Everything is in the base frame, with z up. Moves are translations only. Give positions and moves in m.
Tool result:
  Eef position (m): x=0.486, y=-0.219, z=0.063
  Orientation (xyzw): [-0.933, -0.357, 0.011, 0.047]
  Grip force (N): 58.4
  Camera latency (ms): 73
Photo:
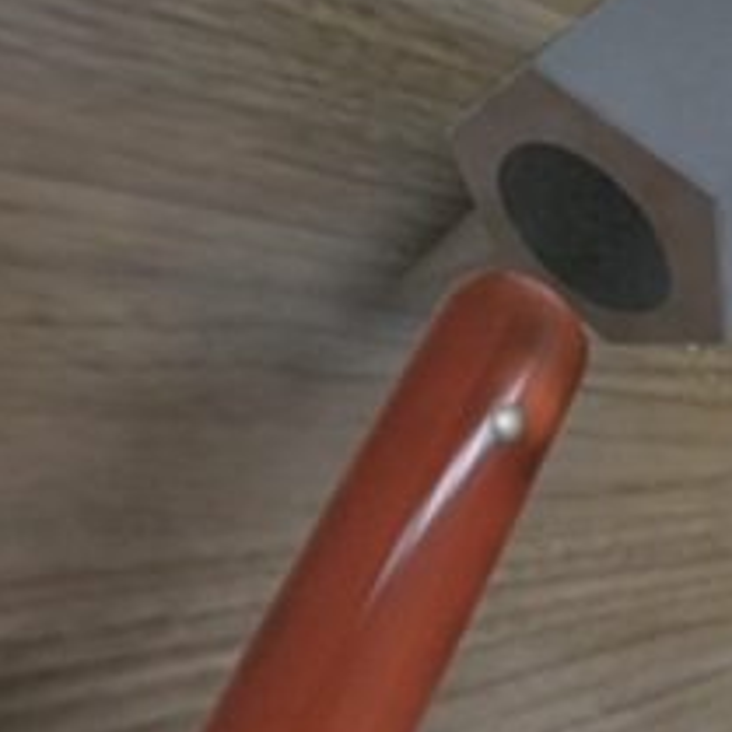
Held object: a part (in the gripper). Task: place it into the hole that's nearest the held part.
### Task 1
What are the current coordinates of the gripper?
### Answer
x=0.486, y=-0.219, z=0.063

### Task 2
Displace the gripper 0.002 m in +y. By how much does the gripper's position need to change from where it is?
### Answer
x=0.000, y=0.002, z=0.000

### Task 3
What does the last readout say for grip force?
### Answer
58.4 N
